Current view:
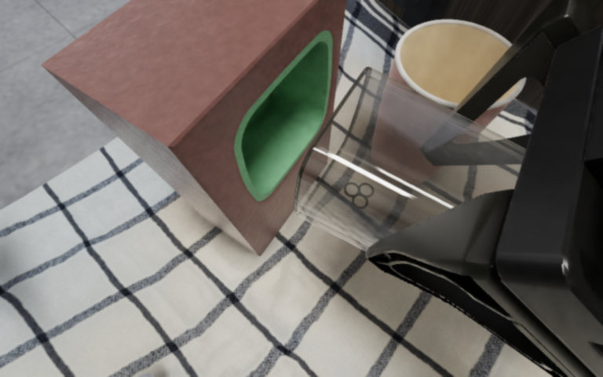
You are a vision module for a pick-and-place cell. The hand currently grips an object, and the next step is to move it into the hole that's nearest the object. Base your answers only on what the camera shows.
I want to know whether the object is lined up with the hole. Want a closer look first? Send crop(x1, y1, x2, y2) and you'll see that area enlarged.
crop(180, 0, 500, 320)
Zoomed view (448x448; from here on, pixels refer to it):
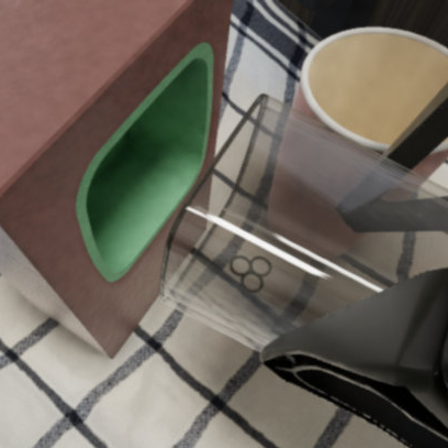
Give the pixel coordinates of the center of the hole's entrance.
x=156, y=177
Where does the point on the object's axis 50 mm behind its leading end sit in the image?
x=343, y=276
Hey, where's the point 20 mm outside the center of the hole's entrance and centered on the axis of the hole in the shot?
x=203, y=202
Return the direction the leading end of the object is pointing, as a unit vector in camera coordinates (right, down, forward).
[-0.86, -0.48, 0.18]
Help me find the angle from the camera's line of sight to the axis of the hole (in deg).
68 degrees
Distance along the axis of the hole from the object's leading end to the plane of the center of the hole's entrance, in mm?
22.5 mm
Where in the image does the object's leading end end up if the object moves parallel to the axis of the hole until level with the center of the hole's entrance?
x=155, y=178
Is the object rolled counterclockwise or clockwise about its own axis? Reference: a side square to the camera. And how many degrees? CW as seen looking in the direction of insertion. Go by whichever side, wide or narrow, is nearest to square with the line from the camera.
Clockwise, 33 degrees
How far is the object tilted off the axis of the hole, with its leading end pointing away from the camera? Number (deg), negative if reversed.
-4
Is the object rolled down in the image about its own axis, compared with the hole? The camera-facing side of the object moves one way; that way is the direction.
No
